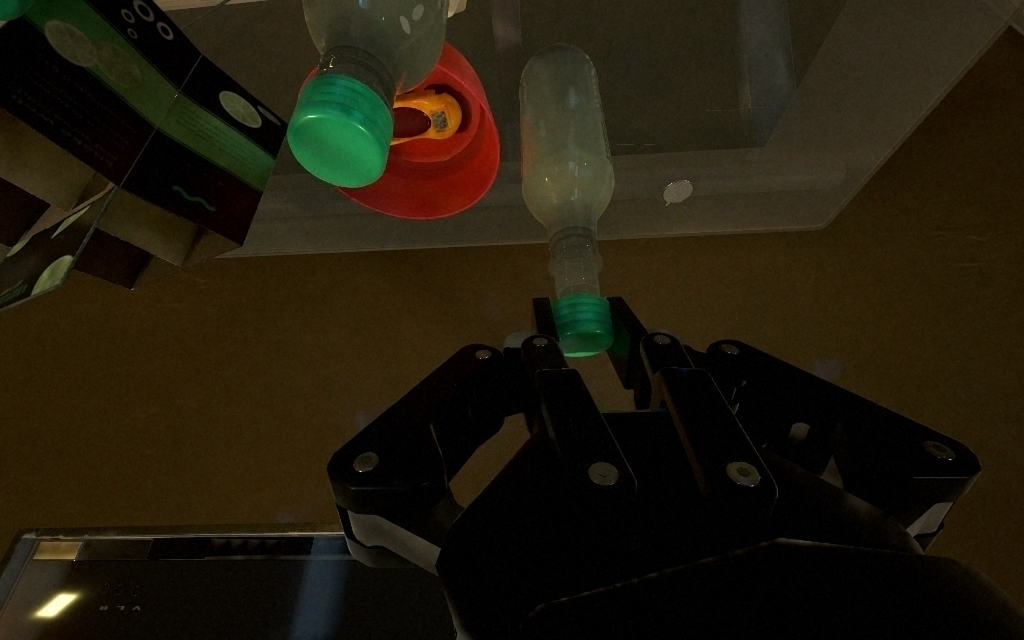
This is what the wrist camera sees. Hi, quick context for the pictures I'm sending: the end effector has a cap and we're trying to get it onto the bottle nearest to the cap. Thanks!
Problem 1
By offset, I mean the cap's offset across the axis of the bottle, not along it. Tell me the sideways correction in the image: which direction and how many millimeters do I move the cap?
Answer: Right, 0.8 mm
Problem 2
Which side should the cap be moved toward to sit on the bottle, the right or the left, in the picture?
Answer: right
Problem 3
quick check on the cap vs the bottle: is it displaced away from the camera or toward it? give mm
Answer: toward the camera, 10.6 mm
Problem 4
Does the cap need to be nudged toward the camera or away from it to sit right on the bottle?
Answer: Away from it
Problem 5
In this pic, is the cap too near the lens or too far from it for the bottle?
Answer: Too near
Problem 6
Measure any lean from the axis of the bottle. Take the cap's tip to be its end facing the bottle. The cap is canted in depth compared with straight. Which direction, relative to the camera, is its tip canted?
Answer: Toward the camera
